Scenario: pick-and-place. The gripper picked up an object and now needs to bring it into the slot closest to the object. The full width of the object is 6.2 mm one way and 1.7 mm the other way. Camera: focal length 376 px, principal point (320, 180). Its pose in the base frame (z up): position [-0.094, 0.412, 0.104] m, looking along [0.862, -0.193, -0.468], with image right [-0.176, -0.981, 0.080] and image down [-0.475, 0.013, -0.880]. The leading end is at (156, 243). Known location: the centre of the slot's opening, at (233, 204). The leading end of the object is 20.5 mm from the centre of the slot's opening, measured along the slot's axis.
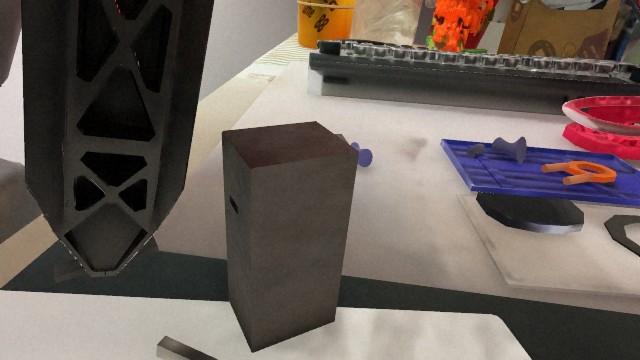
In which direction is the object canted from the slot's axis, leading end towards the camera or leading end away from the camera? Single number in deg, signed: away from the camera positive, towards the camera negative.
-2
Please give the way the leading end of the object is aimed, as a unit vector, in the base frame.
[0.34, -0.94, 0.09]
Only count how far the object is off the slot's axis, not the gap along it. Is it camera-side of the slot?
No.
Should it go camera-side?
Yes.
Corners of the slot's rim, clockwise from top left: (229, 194), (237, 206), (237, 214), (229, 201)
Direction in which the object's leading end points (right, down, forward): [0.87, -0.26, 0.43]
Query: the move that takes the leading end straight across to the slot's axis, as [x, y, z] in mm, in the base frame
[-2.7, -0.9, 9.3]
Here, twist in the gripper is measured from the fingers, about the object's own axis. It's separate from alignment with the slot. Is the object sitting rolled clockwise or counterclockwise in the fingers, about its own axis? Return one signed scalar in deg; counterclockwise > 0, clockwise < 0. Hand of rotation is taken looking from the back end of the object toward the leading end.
6
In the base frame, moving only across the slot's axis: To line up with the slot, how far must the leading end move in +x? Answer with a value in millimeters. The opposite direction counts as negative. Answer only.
-3
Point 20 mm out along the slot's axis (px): (155, 219)
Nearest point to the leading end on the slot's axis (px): (153, 219)
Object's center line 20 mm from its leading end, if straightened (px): (69, 262)
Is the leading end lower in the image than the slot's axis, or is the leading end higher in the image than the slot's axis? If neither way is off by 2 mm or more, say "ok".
Lower
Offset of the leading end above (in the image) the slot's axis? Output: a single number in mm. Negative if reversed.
-6
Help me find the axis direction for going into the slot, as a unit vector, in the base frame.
[0.32, -0.95, 0.00]
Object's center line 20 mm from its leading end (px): (71, 269)
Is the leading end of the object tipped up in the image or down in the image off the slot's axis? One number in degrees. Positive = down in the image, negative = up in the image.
-5
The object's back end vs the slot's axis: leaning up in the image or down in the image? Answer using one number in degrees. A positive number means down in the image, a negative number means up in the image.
5
